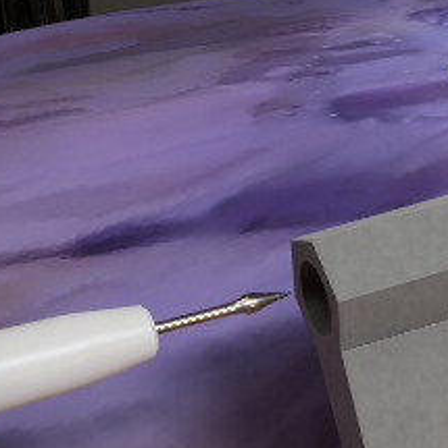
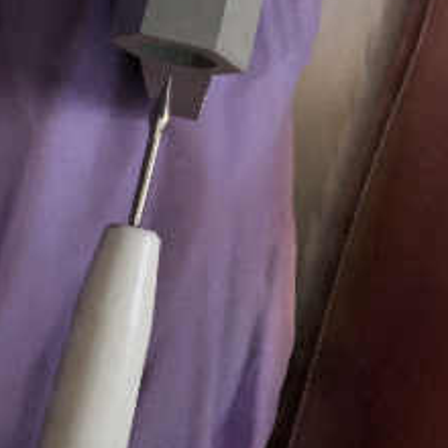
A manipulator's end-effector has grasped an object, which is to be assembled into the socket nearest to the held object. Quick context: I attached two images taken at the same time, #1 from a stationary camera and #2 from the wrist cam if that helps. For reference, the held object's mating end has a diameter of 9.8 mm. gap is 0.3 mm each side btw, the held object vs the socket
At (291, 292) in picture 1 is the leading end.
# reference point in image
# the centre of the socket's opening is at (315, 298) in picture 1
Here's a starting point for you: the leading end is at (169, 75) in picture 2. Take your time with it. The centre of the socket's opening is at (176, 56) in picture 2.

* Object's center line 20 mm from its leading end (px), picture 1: (147, 331)
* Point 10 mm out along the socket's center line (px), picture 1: (245, 319)
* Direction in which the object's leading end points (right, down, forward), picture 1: [0.92, -0.26, 0.28]
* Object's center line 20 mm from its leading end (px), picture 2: (132, 232)
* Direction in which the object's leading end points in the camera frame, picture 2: [0.22, -0.95, 0.22]
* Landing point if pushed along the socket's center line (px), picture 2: (175, 53)
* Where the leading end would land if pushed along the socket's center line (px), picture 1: (312, 286)

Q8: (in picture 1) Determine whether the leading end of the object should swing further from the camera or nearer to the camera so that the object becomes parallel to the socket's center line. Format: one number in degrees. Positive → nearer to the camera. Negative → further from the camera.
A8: +1
